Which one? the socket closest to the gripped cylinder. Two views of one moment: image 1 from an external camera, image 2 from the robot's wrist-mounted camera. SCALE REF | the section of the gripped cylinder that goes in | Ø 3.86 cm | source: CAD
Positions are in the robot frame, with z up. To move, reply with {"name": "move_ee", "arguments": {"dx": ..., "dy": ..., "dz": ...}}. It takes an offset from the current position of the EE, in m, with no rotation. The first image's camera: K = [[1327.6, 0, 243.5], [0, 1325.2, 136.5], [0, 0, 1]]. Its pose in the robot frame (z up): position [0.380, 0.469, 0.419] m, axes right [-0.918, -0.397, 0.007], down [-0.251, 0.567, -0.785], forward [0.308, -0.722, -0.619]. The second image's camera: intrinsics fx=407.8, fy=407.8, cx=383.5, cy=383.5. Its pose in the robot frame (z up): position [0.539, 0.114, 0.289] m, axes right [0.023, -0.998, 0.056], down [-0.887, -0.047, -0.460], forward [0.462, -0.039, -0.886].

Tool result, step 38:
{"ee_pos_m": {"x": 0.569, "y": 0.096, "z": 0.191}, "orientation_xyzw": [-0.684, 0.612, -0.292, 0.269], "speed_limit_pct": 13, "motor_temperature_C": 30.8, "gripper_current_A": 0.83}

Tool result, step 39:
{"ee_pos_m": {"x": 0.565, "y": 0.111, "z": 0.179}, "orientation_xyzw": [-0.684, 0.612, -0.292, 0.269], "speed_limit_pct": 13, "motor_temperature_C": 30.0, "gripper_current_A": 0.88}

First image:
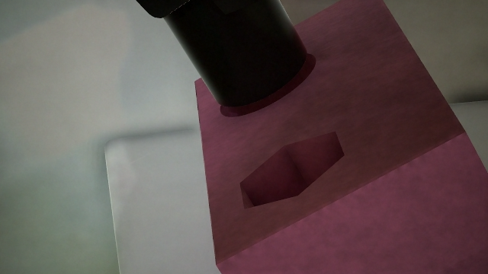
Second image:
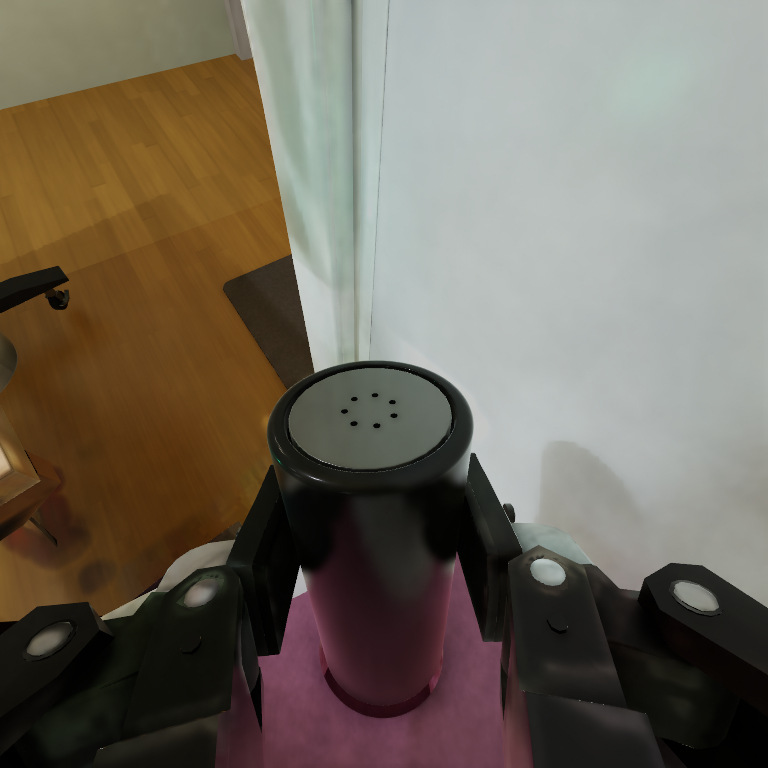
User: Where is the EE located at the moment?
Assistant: {"x": 0.565, "y": 0.111, "z": 0.179}
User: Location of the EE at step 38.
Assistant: {"x": 0.569, "y": 0.096, "z": 0.191}
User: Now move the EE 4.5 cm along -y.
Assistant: {"name": "move_ee", "arguments": {"dx": 0.000, "dy": -0.045, "dz": 0.000}}
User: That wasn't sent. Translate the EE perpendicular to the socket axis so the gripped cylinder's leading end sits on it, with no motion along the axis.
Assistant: {"name": "move_ee", "arguments": {"dx": 0.000, "dy": 0.000, "dz": 0.000}}
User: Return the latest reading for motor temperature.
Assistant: 30.0 C
